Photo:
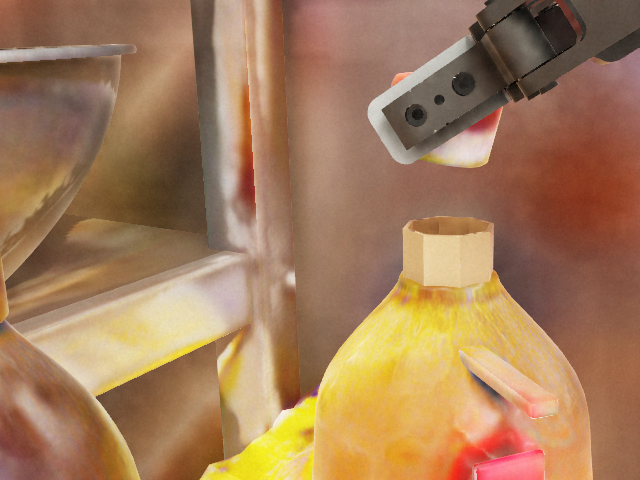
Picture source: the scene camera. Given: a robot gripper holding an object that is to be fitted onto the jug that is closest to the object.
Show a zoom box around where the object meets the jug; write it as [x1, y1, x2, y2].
[310, 50, 530, 270]
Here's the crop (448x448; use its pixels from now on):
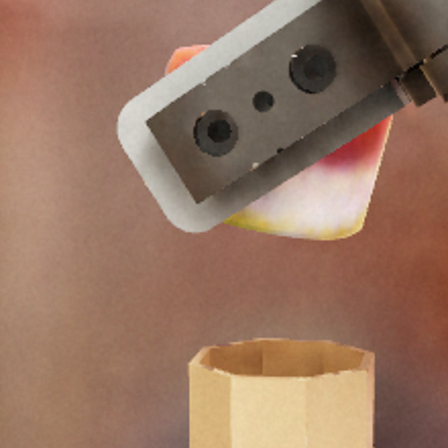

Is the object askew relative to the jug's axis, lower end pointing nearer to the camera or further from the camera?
Further

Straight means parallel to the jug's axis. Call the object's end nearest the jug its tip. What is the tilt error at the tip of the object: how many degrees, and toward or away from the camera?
4° away from the camera

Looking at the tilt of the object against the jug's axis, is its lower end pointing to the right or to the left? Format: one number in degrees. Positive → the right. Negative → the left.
-14

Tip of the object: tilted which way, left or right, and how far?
14° to the left

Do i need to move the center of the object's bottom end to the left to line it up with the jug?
No

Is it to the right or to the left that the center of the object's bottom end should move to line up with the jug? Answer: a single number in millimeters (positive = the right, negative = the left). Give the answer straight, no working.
5

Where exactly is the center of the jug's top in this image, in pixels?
[282, 357]

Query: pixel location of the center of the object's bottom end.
[249, 205]

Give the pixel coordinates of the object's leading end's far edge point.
[252, 184]

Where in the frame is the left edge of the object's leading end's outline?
[140, 180]

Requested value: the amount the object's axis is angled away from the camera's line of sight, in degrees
78°

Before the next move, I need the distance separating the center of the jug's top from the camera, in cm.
27.1 cm

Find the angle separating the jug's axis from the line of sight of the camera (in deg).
76°

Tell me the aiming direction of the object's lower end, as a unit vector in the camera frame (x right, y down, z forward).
[-0.20, 0.92, 0.34]

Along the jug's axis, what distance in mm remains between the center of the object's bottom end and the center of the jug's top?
25 mm

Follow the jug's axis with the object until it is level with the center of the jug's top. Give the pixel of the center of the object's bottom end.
[250, 355]

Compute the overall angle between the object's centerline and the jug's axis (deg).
15°
